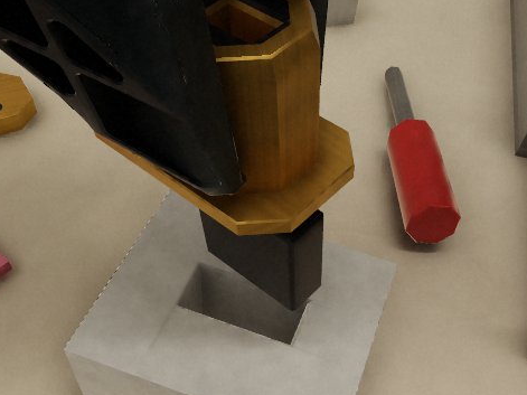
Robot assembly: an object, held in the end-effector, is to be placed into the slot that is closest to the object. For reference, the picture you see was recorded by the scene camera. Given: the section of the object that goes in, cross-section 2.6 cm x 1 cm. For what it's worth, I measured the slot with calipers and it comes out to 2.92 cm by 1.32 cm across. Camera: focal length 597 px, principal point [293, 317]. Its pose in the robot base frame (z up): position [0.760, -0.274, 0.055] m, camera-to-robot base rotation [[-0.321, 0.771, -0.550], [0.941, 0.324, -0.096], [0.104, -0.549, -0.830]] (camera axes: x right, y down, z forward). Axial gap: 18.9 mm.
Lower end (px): [263, 268]
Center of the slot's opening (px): [244, 302]
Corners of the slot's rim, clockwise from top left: [199, 263], [310, 300], [292, 345], [175, 304]
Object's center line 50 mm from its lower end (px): [243, 60]
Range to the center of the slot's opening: 14.8 cm
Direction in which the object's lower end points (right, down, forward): [0.02, 0.54, 0.84]
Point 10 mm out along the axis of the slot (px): [245, 278]
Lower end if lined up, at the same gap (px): [247, 253]
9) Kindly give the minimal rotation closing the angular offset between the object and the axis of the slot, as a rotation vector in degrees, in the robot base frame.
[-6, -3, 0]
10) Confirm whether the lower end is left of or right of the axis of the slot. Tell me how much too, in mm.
Right, 3.8 mm
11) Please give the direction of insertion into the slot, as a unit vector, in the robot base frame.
[0.00, 0.00, -1.00]
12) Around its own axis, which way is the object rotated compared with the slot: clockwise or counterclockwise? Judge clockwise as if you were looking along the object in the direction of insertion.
Clockwise
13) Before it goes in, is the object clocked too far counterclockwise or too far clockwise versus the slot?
clockwise
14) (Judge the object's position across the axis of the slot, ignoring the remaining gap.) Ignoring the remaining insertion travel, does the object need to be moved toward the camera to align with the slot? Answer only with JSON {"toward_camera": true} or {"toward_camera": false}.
{"toward_camera": false}
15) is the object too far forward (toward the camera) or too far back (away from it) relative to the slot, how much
too far forward, 3.6 mm
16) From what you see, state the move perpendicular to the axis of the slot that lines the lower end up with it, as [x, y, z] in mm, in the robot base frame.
[-2.3, -4.7, 0.0]
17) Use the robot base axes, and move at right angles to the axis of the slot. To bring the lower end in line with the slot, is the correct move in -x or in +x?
-x
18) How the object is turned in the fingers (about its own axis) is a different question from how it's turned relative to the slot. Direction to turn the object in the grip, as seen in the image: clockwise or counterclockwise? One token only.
counterclockwise
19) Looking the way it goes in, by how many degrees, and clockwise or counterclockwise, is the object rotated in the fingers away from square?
It's rotated 14° clockwise away from square.
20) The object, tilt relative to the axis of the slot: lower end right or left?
Right
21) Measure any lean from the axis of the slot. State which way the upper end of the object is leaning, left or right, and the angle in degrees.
Left, 7 degrees
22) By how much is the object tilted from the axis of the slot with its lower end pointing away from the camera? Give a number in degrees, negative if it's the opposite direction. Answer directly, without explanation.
1
